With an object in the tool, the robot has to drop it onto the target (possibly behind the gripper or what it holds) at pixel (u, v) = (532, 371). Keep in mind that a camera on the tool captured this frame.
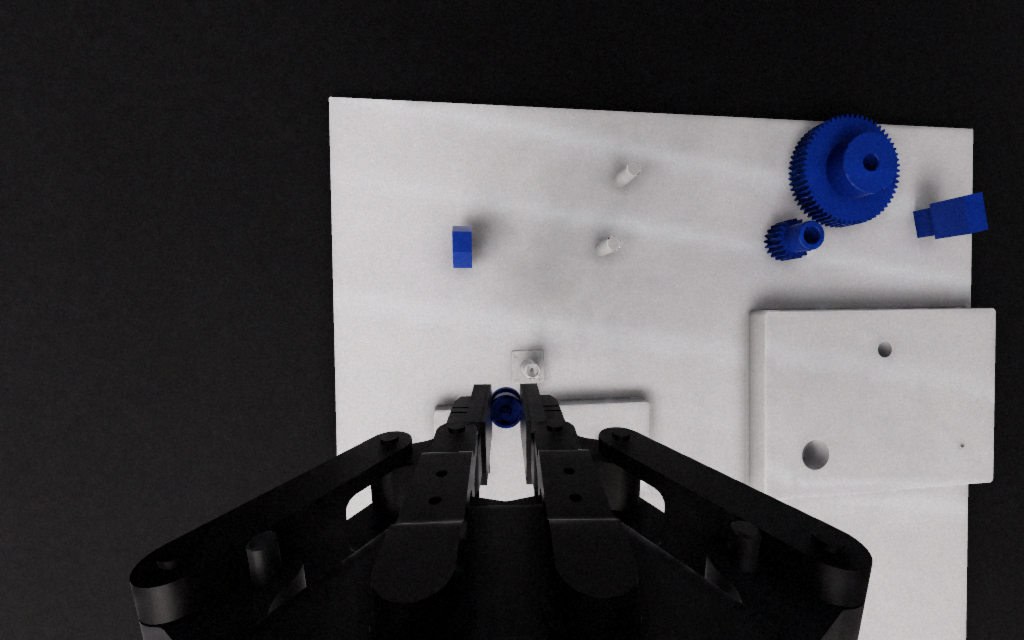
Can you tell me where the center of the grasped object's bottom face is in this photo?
[505, 403]
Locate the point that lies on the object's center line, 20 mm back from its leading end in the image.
[506, 415]
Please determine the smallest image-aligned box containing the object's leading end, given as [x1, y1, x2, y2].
[489, 386, 522, 420]
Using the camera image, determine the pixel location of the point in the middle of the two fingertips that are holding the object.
[506, 413]
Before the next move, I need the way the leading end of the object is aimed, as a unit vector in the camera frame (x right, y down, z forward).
[-0.02, -0.01, 1.00]
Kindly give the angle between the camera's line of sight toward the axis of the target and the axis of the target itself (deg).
13 deg
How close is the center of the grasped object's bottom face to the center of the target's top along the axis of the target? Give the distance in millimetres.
Unclear from nearly end-on: roughly 13 to 34 mm. A side view would help.
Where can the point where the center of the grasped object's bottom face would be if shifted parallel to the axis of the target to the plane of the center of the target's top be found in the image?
[500, 390]
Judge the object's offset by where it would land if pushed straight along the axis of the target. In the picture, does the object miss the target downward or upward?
It misses downward in the picture.
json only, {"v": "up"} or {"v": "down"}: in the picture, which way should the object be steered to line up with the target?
{"v": "up"}
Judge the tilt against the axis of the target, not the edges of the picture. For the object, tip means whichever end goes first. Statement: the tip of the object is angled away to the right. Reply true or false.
true
